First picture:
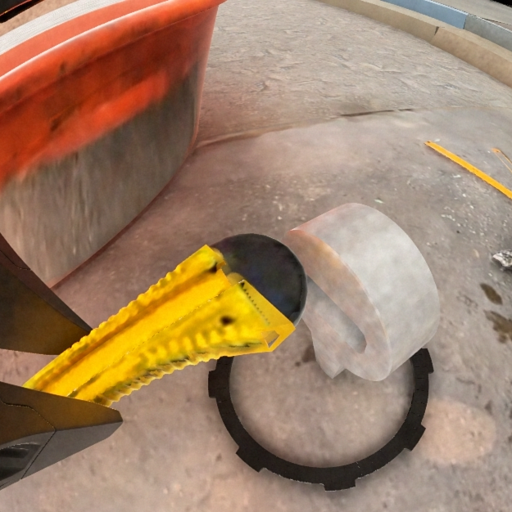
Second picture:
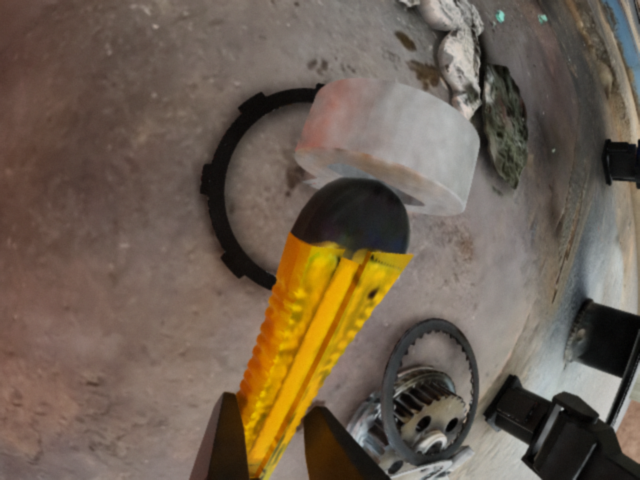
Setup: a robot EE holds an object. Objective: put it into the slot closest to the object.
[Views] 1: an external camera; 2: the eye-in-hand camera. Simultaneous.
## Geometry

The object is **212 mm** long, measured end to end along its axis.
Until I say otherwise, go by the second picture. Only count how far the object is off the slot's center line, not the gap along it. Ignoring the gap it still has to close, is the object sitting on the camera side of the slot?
Yes
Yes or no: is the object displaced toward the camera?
Yes
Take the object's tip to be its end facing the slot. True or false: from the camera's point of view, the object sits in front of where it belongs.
True
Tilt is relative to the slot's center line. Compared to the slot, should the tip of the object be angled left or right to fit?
Left.
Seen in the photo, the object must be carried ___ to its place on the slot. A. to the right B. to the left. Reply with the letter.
B
